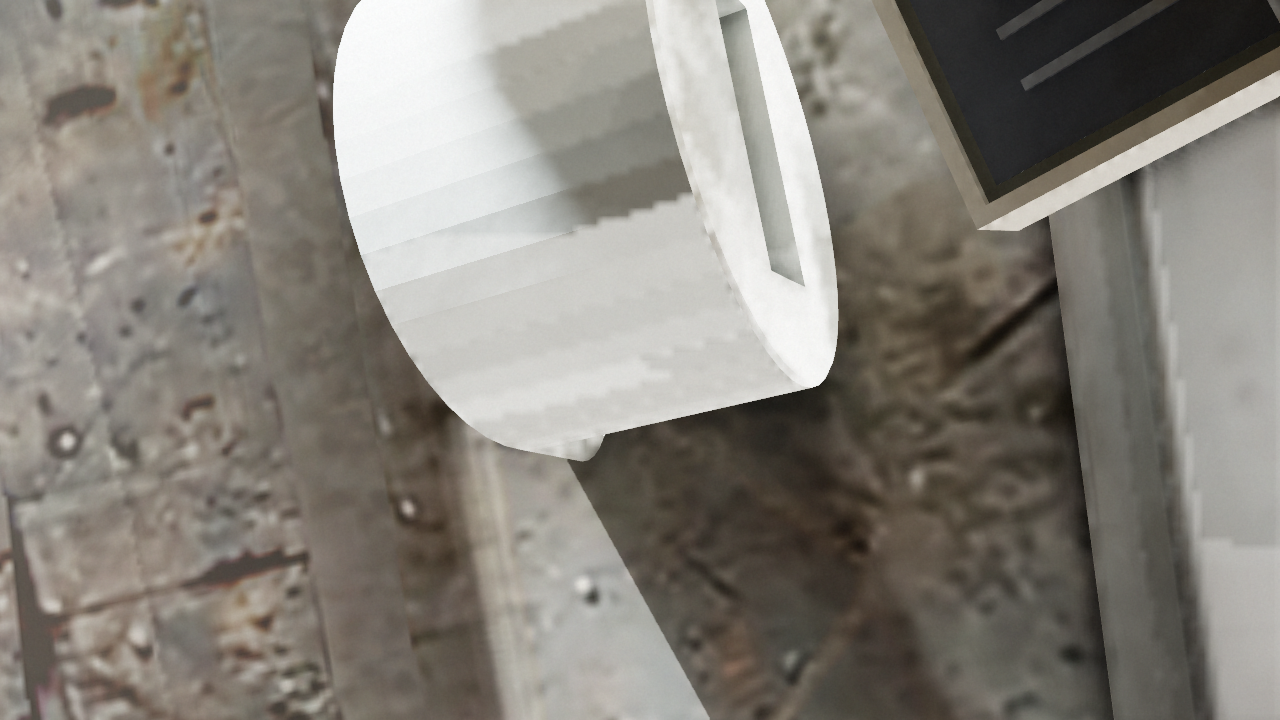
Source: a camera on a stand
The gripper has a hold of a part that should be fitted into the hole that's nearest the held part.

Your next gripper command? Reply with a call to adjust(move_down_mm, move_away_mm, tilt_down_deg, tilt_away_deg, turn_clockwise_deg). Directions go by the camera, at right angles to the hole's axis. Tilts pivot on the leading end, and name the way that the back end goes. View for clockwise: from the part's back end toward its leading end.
adjust(-2.5, -0.5, 15, 14, 3)

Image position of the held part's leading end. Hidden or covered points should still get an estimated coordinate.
(935,93)

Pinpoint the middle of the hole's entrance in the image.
(757,130)

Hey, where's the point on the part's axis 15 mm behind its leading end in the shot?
(1039,28)

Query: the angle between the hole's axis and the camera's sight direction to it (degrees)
77

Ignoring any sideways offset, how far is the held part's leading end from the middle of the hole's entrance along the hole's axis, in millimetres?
23.8 mm

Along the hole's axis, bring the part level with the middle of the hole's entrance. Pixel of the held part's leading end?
(763,147)

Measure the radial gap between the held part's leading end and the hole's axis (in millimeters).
2.5
